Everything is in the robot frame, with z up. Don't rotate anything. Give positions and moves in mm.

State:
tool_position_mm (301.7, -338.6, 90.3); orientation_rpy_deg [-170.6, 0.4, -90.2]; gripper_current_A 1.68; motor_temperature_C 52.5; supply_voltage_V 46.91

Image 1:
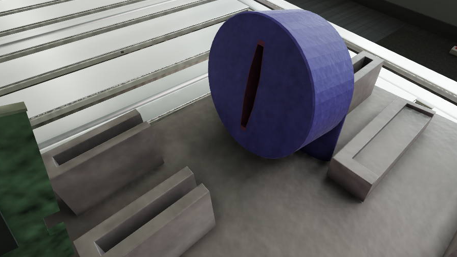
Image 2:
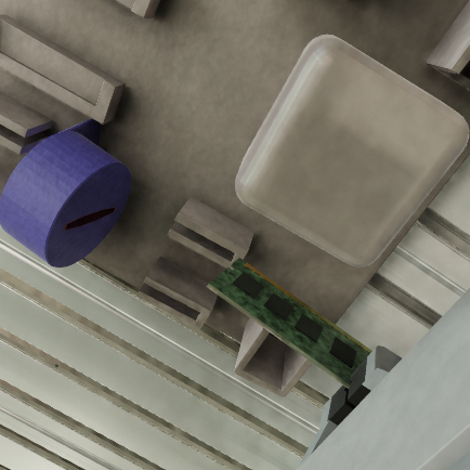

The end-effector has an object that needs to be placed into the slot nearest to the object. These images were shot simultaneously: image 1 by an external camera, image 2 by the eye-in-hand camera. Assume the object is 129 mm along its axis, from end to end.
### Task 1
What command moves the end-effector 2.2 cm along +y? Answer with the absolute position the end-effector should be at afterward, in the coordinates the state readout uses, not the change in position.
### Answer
(301.7, -316.6, 90.3)
